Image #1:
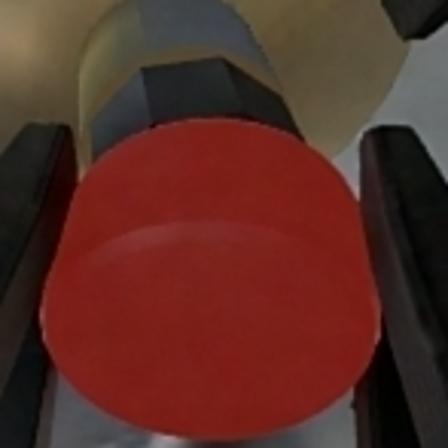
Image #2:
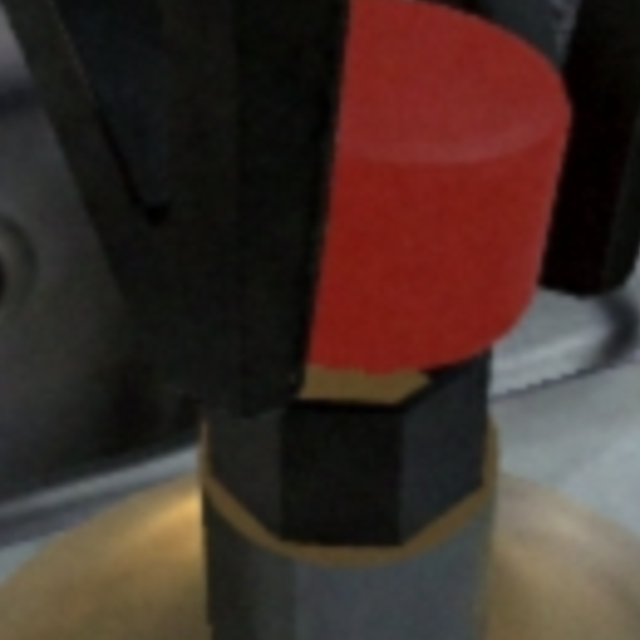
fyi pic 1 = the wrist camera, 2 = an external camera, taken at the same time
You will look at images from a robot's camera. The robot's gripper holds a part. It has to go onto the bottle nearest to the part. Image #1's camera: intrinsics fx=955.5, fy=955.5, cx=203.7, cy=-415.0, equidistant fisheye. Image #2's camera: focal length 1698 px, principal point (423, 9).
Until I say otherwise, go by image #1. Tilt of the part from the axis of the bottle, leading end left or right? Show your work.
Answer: Leading end at (214, 228)
20 mm back along its center line: (209, 346)
If it were straight, that would be at (248, 338)
The difference has a component of 40.1 px left
At about 10.9 px/mm, that's 40.1 / 10.9 = 3.7 mm
Its back end leans asin(3.7 / 20) = 11° that way, so its leading end points right
Answer: right
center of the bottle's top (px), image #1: (209, 207)
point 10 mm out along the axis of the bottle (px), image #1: (223, 255)
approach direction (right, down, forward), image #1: [-0.15, 0.07, 0.99]
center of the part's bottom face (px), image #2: (351, 268)
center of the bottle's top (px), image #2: (350, 308)
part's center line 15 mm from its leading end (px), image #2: (373, 116)
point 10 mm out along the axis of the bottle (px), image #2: (350, 220)
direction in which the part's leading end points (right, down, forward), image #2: [-0.14, 0.90, 0.40]
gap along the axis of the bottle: 4.6 mm
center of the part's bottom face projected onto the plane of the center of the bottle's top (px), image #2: (350, 308)
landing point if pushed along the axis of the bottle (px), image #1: (208, 207)
